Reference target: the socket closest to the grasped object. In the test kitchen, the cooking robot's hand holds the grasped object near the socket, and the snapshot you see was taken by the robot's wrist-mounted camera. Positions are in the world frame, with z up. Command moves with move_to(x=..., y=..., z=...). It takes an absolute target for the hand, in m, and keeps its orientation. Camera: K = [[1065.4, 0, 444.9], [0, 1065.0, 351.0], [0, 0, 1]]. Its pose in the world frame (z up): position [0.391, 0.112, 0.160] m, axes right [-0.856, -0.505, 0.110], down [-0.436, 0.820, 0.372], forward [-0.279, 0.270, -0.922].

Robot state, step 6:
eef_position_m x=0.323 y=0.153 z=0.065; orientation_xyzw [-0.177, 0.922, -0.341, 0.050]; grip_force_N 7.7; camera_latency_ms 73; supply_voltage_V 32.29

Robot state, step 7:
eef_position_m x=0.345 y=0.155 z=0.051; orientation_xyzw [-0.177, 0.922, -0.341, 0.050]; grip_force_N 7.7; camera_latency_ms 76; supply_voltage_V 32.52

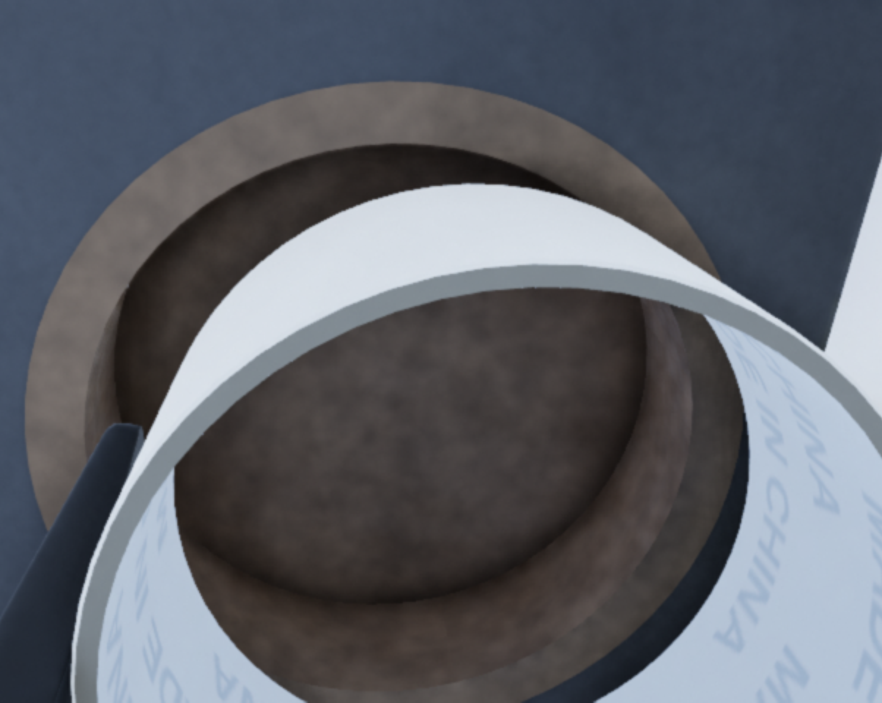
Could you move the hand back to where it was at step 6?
move_to(x=0.323, y=0.153, z=0.065)

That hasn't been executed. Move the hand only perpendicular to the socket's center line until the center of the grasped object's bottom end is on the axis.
move_to(x=0.354, y=0.157, z=0.051)
